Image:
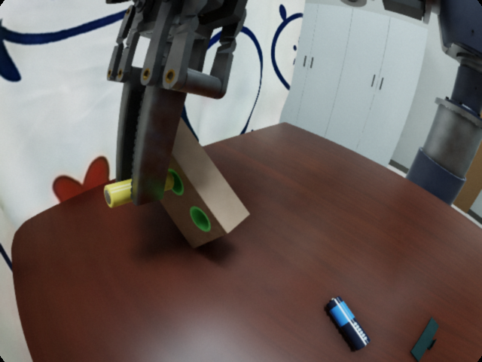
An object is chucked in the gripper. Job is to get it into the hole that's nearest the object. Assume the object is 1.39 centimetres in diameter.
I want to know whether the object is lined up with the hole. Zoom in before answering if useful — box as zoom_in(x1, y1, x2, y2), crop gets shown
zoom_in(90, 150, 190, 250)
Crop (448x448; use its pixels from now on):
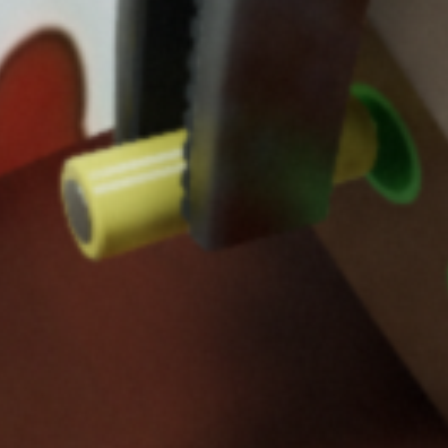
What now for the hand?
Swing the object's tail end 9° down in the image and 9° farther from the camera, pivoting on its leading end. Shift the object 3.3 mm down in the image. Then slide it straight in.
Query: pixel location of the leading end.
[359, 131]
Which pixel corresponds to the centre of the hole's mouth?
[379, 144]
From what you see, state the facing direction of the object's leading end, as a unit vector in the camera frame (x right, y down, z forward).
[0.55, -0.22, 0.81]
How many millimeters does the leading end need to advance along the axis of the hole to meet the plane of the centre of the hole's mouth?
1.7 mm
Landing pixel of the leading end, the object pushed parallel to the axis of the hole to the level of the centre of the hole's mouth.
[367, 127]
